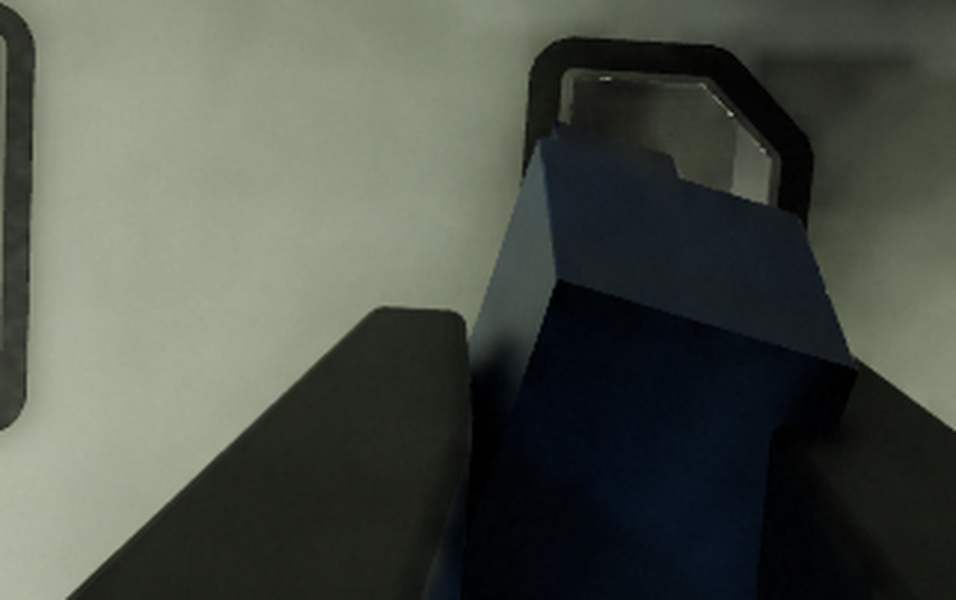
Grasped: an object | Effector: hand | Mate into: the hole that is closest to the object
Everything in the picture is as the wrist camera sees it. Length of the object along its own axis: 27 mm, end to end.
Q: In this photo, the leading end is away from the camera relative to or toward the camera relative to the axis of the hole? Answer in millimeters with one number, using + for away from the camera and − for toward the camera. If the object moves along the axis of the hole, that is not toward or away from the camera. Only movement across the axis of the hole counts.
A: 0.2

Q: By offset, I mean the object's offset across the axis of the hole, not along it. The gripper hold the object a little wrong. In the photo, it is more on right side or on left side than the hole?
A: Left side

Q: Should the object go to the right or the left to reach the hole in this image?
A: The right

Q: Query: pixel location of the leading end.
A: [580, 298]

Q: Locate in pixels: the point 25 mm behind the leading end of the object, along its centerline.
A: [618, 544]

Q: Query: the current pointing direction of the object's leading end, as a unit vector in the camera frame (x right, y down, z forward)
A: [0.00, -0.23, 0.97]

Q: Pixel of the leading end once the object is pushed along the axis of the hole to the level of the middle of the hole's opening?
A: [577, 278]
